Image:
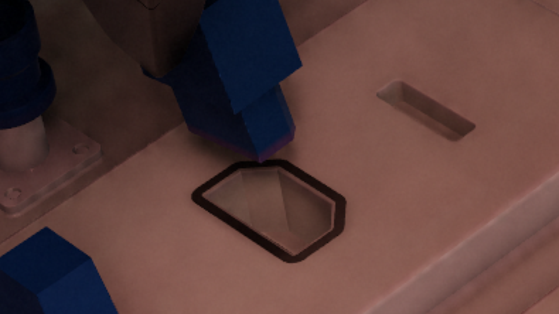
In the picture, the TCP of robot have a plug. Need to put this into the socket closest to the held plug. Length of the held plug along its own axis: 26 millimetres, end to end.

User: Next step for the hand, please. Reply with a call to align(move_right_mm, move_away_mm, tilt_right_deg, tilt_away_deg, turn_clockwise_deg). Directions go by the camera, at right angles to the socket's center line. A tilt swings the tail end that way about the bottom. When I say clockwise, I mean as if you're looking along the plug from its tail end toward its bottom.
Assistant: align(2.2, -5.6, 9, -8, 0)
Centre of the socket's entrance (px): (276, 204)
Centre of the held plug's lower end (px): (246, 131)
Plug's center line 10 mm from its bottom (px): (223, 71)
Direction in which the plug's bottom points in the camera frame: [0.27, 0.80, 0.53]
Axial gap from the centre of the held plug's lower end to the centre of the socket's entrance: 9 mm
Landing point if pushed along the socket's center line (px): (256, 181)
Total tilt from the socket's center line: 12°
